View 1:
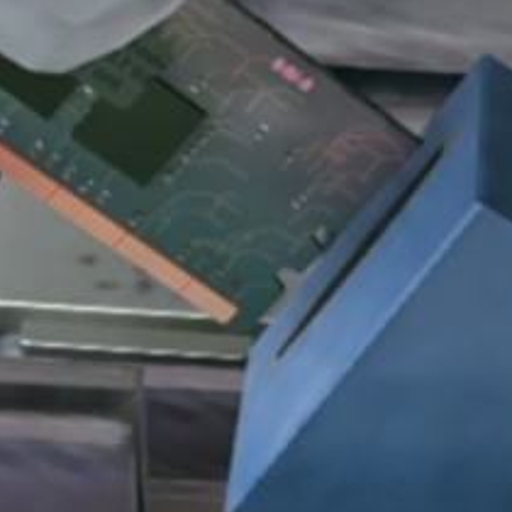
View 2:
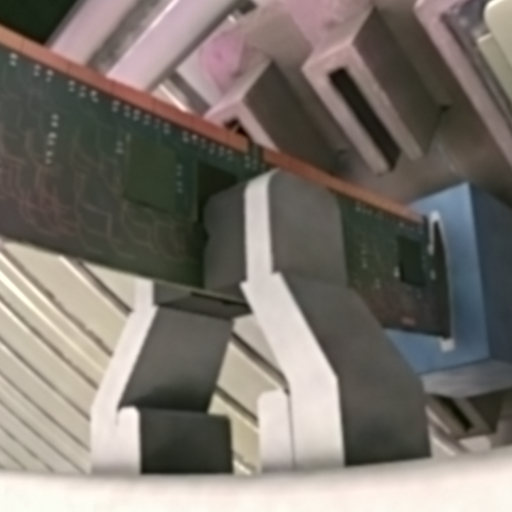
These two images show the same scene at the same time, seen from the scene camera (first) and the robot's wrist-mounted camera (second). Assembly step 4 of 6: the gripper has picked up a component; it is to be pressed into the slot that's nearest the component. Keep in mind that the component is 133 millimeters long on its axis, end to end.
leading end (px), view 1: [331, 241]
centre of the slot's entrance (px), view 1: [357, 256]
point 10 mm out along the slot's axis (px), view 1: [277, 207]
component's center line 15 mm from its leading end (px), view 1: [216, 159]
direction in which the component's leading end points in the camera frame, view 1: [0.77, 0.52, 0.37]
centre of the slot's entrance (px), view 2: [441, 278]
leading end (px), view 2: [434, 275]
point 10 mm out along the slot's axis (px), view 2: [419, 269]
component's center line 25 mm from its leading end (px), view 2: [373, 258]
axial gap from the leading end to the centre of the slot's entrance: 3 mm
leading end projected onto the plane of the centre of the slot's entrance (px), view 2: [441, 278]
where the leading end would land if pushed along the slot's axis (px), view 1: [357, 257]

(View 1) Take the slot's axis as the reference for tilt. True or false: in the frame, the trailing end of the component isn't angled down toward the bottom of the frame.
True

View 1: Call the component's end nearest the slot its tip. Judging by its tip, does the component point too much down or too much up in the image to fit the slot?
down

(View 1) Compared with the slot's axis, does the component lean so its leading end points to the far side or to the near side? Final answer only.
far side

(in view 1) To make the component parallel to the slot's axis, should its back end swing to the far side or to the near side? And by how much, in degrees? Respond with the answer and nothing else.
2° to the far side

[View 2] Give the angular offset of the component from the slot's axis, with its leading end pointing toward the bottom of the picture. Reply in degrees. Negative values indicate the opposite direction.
-4

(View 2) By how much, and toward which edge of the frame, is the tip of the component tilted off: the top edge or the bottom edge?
4° toward the top edge
